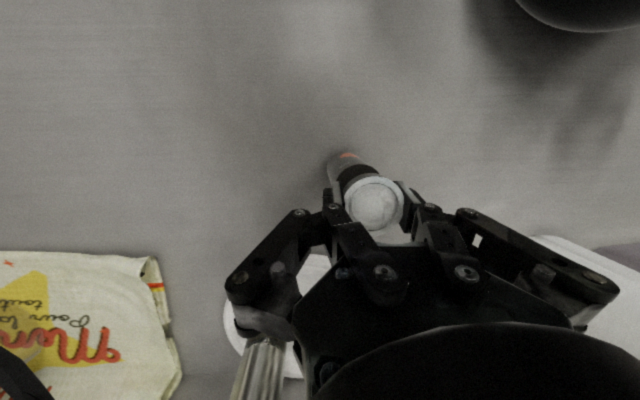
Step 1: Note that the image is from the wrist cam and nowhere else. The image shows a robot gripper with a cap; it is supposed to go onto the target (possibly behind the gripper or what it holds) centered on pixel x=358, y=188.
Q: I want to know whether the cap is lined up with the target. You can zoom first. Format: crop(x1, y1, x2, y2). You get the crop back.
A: crop(320, 130, 440, 250)
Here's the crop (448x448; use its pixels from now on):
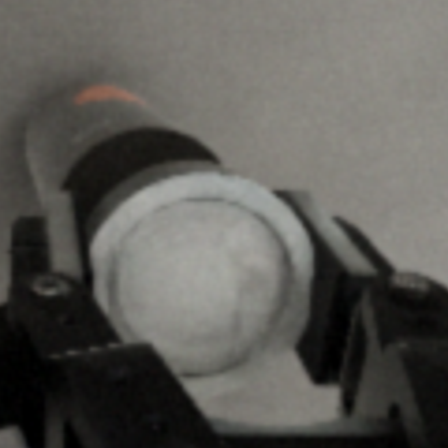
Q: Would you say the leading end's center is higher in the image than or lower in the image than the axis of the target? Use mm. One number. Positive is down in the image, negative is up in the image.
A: 1
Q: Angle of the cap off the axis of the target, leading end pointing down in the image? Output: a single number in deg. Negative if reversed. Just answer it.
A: 3
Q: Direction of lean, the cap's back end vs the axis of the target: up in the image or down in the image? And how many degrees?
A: up, 3°
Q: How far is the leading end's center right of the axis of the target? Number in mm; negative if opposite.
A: 1
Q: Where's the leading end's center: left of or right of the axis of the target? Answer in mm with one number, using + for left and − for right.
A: -1
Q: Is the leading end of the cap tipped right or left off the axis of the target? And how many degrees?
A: right, 3°
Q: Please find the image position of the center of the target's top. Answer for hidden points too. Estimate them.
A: (144, 219)
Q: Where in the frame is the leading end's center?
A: (183, 268)
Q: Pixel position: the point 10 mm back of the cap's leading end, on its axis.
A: (194, 285)
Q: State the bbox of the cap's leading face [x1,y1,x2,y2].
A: [75, 160, 293, 369]
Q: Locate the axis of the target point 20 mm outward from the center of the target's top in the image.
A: (165, 248)
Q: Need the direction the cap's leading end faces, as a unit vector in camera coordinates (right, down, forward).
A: [0.02, -0.27, 0.96]
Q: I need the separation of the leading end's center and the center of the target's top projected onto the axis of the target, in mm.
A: 29 mm
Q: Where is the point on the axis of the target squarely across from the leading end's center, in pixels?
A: (177, 263)
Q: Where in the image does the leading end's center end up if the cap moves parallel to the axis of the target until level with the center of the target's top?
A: (150, 224)
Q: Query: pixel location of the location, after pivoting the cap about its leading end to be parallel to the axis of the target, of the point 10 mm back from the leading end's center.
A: (197, 288)
